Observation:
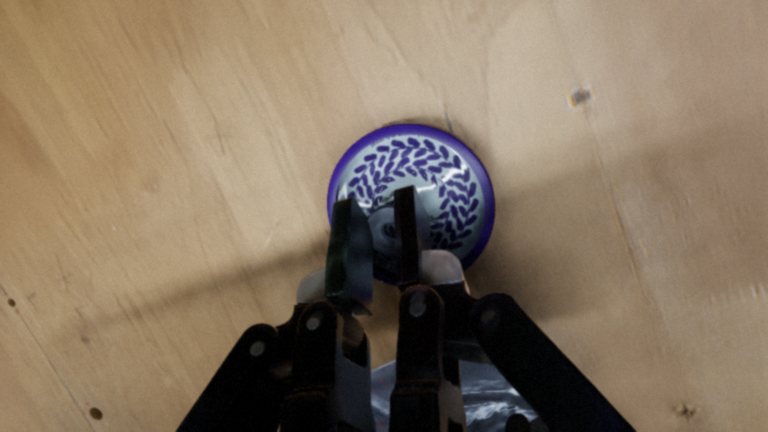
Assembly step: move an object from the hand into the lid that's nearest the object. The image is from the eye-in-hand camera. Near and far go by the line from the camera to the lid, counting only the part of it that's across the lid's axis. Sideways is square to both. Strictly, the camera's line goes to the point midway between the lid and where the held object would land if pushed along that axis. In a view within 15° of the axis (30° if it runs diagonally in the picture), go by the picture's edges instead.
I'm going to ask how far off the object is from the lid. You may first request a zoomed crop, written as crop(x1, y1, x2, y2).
crop(200, 70, 540, 410)
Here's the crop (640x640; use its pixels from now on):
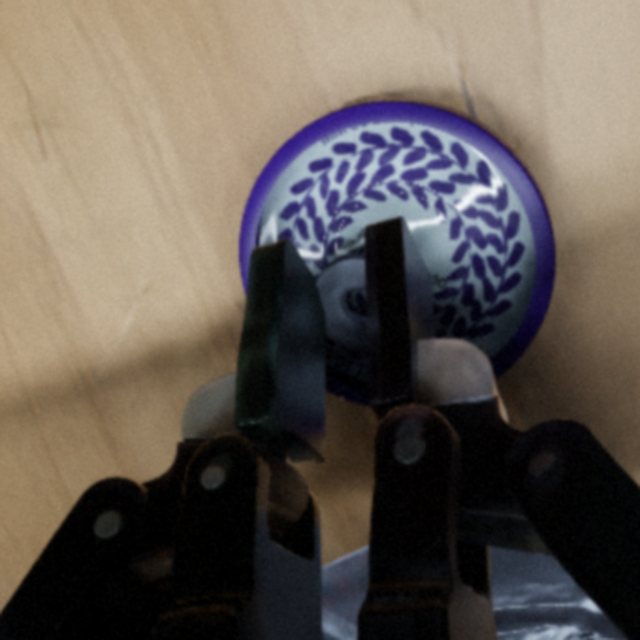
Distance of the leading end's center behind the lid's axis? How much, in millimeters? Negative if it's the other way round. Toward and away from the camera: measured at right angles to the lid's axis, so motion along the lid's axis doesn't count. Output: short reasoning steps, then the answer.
Leading end at (362, 300), lid at (390, 264)
Gap along the axis ≈ 4.4 mm
Pushed straight in, it lands at (366, 294)
Its miss has a component of 37.8 px away from the viewer
Scale that way ≈ 4.58 px/mm
Offset = 37.8 / 4.58 = 8.3 mm
=> 8.3
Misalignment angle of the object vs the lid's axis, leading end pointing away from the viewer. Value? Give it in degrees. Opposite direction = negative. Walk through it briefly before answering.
If it were straight, the object would be seen about 20° from end-on
It's seen about 24° from end-on
Its tail end leans 24 - 20 = 4° away from the viewer, so its leading end points toward the viewer
=> -4
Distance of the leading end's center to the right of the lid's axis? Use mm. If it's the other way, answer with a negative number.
-1.5
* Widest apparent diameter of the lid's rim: 283 px
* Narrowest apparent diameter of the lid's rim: 269 px
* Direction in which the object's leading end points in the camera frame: [0.20, -0.33, 0.92]
